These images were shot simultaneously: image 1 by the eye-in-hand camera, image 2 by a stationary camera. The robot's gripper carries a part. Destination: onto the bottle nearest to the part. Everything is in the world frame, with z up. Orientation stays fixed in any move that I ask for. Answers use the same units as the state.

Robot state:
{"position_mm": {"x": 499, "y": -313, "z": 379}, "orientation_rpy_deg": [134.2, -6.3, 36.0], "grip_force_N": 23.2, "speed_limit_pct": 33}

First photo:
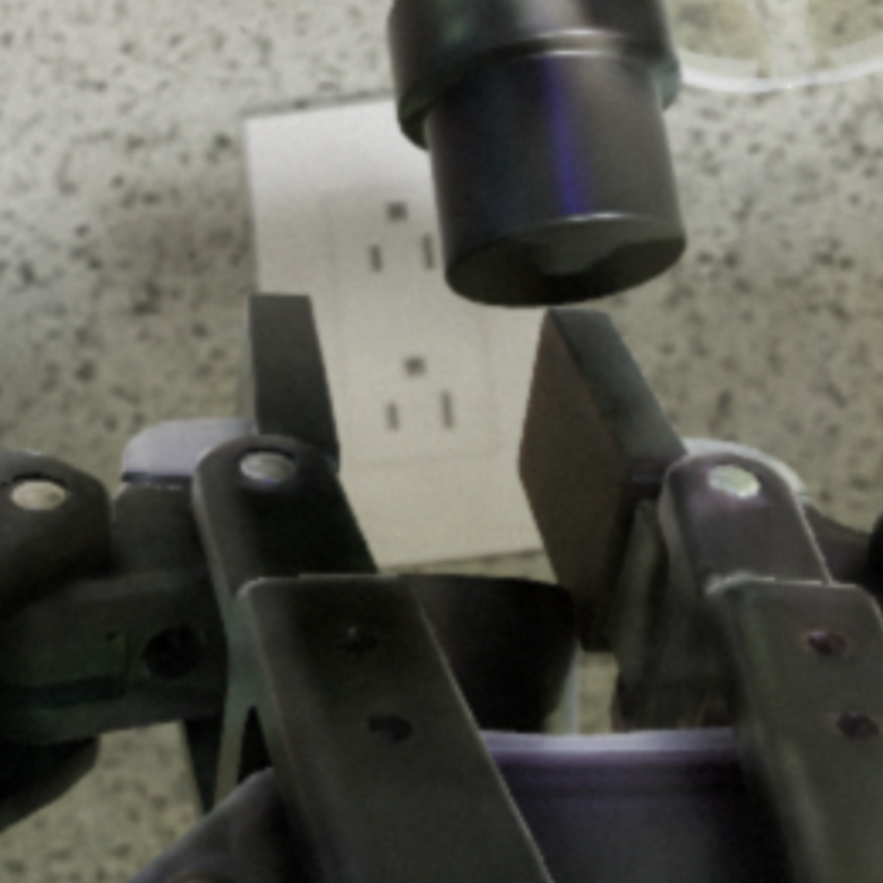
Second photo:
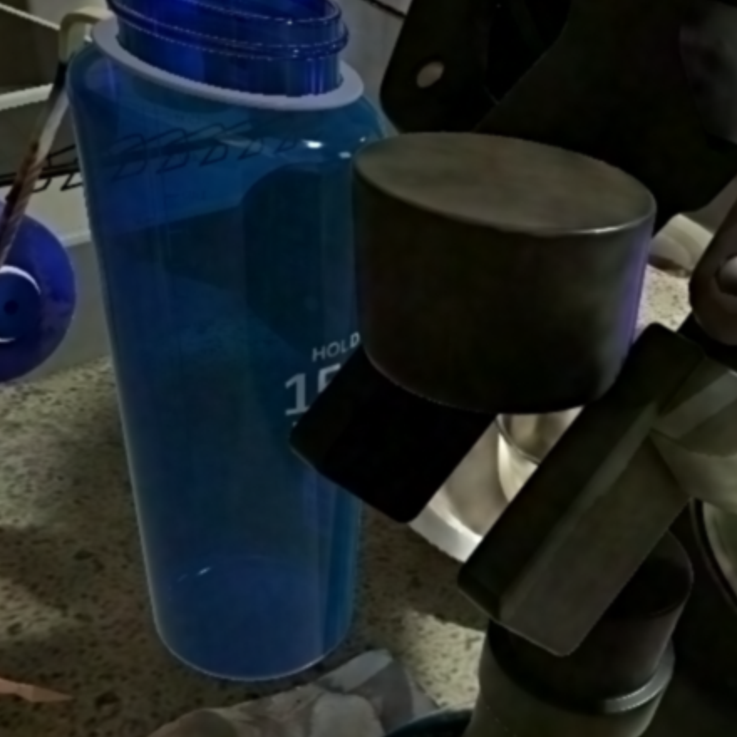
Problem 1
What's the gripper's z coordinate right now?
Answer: 379 mm
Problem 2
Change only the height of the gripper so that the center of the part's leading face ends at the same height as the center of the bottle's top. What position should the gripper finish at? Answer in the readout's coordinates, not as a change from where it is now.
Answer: {"x": 499, "y": -313, "z": 350}
